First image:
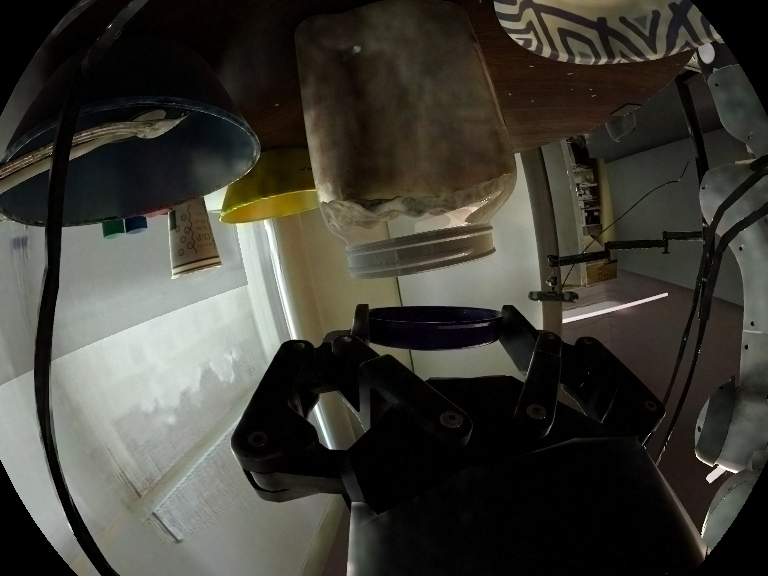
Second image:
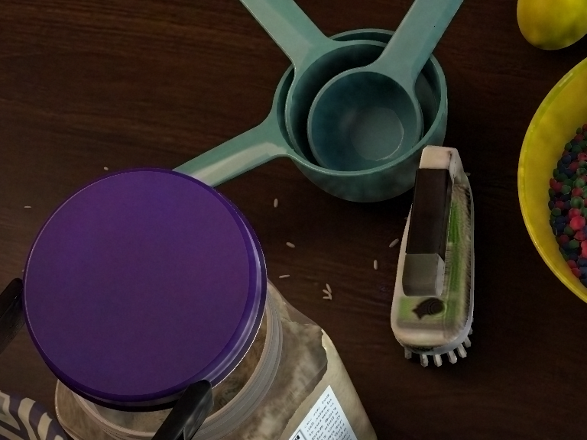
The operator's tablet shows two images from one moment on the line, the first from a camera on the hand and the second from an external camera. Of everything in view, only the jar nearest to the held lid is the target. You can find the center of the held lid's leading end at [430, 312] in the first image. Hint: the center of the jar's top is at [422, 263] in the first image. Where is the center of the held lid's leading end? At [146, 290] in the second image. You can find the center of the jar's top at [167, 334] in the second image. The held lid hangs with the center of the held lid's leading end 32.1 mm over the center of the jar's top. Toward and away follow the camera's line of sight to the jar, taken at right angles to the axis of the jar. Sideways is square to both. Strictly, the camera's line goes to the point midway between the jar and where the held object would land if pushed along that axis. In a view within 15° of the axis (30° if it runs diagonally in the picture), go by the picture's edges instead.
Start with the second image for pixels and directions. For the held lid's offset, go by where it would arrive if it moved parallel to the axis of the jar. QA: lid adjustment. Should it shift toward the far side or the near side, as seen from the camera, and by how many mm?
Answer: Near side, 3 mm

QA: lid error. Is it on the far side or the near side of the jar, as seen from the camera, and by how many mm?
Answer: Far side, 3 mm

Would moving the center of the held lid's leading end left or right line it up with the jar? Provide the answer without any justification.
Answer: Left

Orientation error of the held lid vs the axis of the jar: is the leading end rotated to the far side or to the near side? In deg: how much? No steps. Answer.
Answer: 13° to the far side

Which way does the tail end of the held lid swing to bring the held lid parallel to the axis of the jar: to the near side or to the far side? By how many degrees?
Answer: 13° to the far side
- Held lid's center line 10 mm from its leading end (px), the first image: [430, 327]
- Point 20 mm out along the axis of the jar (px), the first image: [427, 295]
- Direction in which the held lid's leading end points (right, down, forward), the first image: [0.00, -1.00, -0.02]
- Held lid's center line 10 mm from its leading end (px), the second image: [139, 283]
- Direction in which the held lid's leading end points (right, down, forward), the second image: [0.15, 0.29, 0.95]
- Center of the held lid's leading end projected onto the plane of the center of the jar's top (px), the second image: [170, 325]
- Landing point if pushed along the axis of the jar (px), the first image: [422, 262]

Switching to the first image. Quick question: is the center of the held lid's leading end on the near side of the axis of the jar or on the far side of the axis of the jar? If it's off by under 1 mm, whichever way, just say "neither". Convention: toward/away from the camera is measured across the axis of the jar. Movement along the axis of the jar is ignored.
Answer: Far side

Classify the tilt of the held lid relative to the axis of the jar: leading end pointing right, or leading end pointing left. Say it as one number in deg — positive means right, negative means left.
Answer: +9

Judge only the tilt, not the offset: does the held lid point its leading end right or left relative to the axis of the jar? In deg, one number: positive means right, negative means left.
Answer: +9
